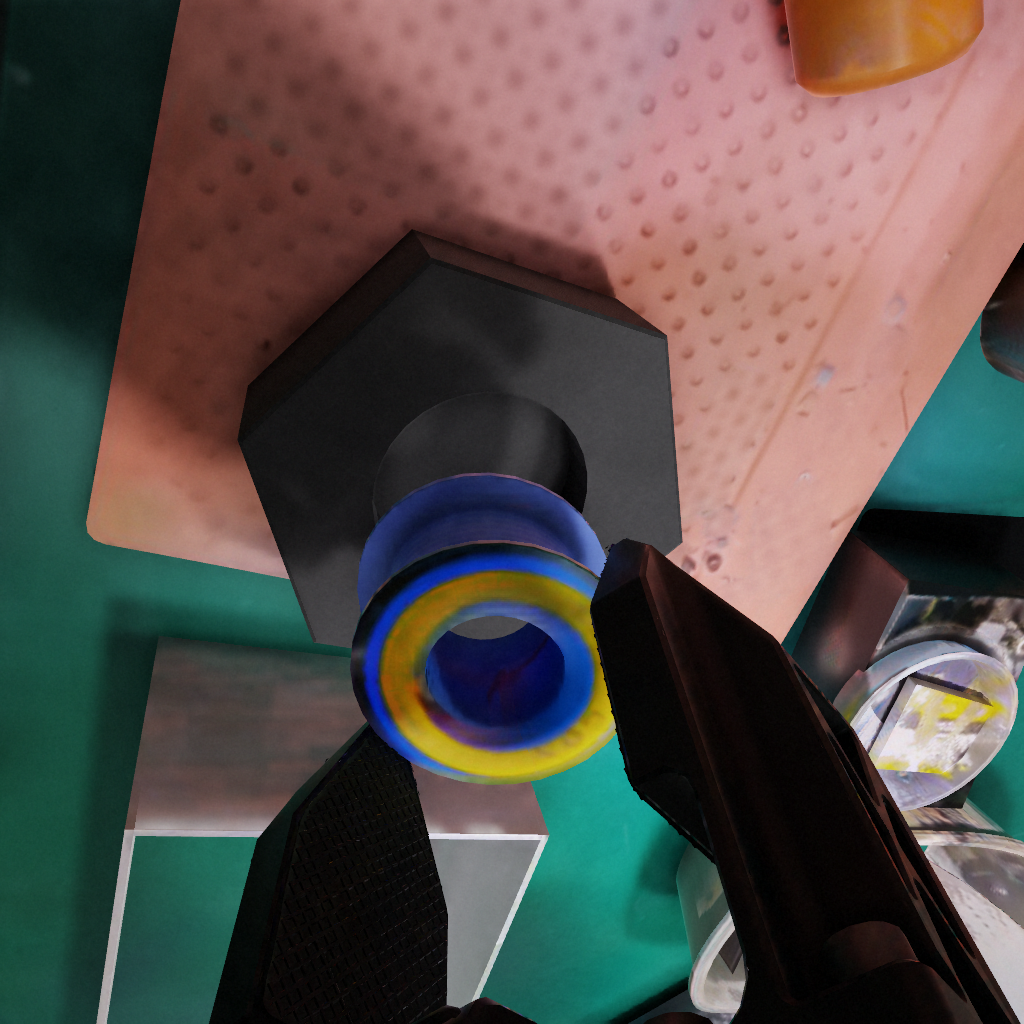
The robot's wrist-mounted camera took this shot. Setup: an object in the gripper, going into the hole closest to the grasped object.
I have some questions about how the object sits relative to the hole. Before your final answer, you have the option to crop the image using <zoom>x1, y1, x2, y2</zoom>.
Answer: <zoom>300, 300, 750, 750</zoom>
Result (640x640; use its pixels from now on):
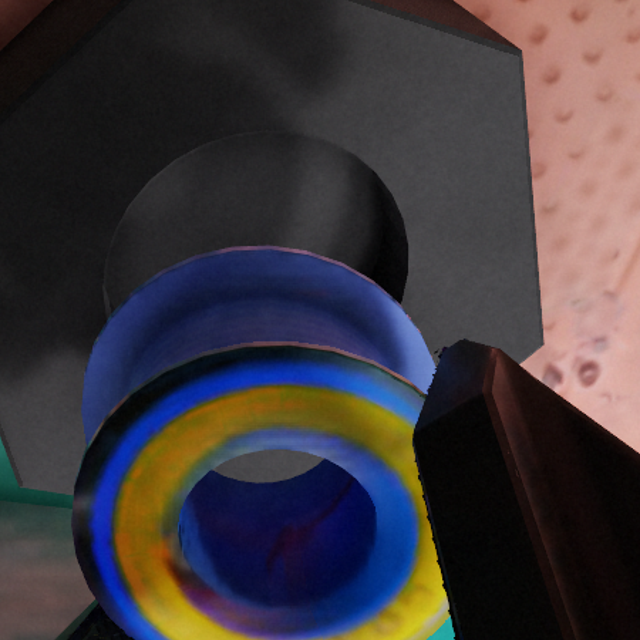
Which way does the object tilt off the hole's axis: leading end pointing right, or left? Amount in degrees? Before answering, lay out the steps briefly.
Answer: Leading end at [261, 410]
20 mm back along its center line: [252, 515]
If it were straight, that would be at [296, 514]
The difference has a component of 41.0 px left
At about 9.58 px/mm, that's 41.0 / 9.58 = 4.3 mm
Its rear end leans asin(4.3 / 20) = 12° that way, so its leading end points right
Answer: right, 12°
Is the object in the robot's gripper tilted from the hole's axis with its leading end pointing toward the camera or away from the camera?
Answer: away
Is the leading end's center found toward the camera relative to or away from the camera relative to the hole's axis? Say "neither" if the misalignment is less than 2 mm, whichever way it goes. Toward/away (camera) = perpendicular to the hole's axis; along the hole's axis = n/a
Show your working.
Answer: Leading end at [261, 410], hole at [259, 280]
Gap along the axis ≈ 28.0 mm
Pushed straight in, it lands at [224, 302]
Its miss has a component of 7.9 px away from the camera
Scale that way ≈ 6.23 px/mm
Offset = 7.9 / 6.23 = 1.3 mm
Answer: neither
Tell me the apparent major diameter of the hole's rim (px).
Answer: 312 px
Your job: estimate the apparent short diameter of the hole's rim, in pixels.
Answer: 273 px
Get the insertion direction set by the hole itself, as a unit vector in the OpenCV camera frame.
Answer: [-0.21, -0.46, 0.86]
